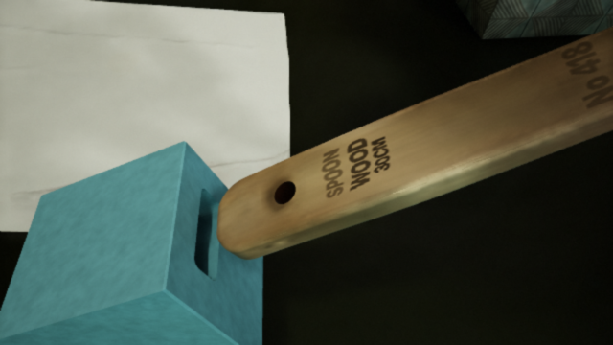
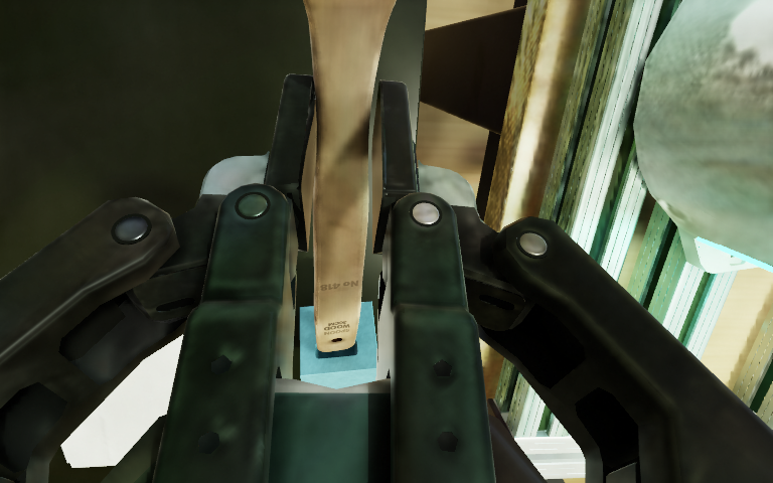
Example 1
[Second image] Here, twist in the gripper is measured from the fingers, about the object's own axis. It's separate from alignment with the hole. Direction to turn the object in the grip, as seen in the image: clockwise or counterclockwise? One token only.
clockwise
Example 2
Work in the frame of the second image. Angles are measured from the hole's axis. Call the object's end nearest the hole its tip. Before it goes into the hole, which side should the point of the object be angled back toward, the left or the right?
It should be angled back toward the right.
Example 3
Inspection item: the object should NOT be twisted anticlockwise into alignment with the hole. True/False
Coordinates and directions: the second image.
True
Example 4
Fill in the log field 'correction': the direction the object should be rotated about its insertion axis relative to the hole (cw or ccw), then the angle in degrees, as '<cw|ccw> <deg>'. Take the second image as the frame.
cw 4
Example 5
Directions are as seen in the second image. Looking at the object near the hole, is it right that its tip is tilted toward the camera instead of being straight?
No
